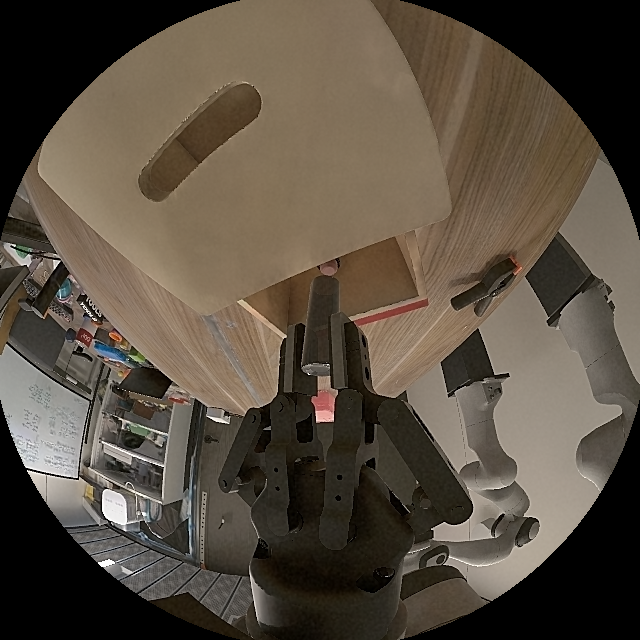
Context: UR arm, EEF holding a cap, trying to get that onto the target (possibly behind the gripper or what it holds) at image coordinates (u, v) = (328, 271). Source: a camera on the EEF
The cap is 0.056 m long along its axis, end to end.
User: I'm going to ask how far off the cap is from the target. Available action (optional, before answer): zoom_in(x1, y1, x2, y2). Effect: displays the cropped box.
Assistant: zoom_in(260, 240, 360, 340)
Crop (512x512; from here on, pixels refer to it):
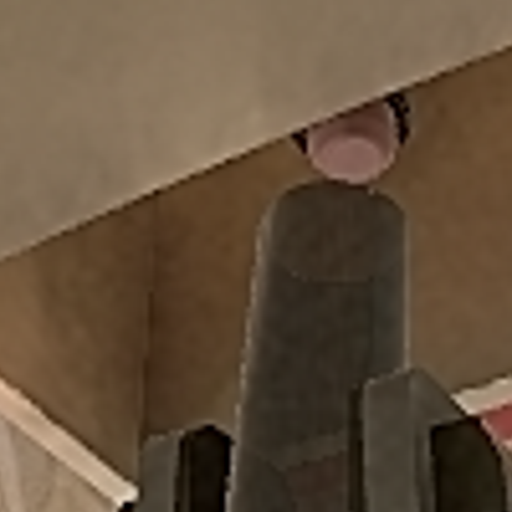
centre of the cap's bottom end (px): [335, 234]
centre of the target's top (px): [352, 161]
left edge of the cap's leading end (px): [260, 233]
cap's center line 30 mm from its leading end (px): [321, 438]
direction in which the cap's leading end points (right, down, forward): [0.07, -0.82, 0.57]
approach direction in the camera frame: [-0.01, -0.82, 0.57]
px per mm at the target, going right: 7.9
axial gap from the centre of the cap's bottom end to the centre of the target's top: 10 mm
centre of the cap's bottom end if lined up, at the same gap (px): [355, 215]
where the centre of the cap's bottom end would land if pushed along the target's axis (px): [333, 179]
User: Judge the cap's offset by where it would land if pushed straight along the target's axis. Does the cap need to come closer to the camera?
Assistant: Yes.
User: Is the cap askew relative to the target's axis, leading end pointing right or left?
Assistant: right
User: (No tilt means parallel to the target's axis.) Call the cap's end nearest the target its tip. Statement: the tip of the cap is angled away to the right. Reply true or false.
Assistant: true
